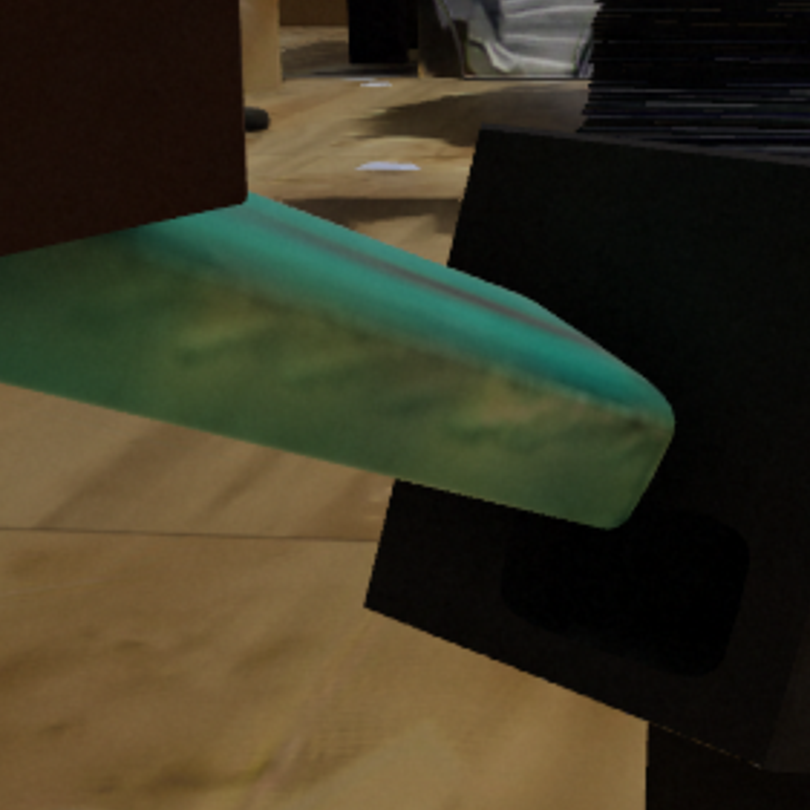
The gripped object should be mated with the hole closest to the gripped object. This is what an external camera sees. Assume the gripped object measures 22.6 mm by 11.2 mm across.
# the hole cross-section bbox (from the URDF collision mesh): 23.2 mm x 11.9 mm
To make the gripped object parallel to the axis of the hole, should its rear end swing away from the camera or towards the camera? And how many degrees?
1° away
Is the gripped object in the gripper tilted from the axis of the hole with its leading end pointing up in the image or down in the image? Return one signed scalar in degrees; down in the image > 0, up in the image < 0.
1
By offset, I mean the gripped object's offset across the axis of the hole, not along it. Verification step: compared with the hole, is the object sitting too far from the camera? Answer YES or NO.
YES
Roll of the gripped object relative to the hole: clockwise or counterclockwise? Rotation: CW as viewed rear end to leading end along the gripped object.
clockwise
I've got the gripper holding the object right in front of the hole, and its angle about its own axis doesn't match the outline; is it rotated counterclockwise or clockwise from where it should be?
It's rotated 17° clockwise from where it should be.
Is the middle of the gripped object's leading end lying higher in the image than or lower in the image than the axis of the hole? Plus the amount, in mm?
11 mm higher
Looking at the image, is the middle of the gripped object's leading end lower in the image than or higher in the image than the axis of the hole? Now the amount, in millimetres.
11 mm higher
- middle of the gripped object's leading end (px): [568, 411]
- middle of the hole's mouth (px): [617, 572]
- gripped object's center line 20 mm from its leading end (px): [373, 349]
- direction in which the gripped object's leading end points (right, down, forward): [0.66, 0.05, 0.75]
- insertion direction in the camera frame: [0.67, 0.03, 0.74]
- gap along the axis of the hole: 3 mm
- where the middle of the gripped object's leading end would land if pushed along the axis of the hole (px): [595, 418]
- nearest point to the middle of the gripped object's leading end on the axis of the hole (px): [589, 567]
